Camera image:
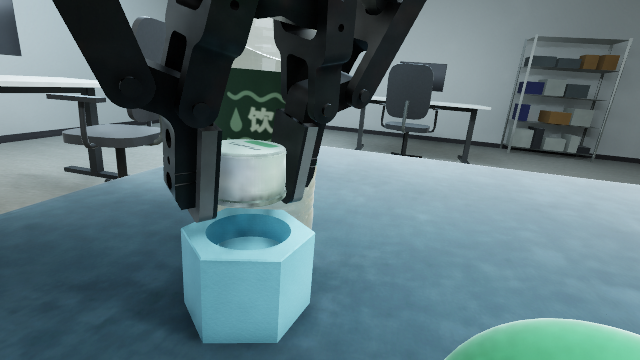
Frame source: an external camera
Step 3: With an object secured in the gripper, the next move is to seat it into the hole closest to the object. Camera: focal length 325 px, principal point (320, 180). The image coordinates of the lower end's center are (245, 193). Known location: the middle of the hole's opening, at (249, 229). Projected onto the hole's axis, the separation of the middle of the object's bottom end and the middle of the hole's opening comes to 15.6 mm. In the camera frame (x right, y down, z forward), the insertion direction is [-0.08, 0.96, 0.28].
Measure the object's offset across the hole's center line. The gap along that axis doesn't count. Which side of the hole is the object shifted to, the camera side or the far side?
The far side, 2.5 mm.

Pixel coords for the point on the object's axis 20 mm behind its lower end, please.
(245, 146)

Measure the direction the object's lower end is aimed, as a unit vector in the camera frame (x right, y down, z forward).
[-0.07, 0.96, 0.28]

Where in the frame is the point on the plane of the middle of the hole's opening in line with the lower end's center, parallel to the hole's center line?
(245, 227)

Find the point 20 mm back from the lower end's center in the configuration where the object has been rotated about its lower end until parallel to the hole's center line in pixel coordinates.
(246, 146)
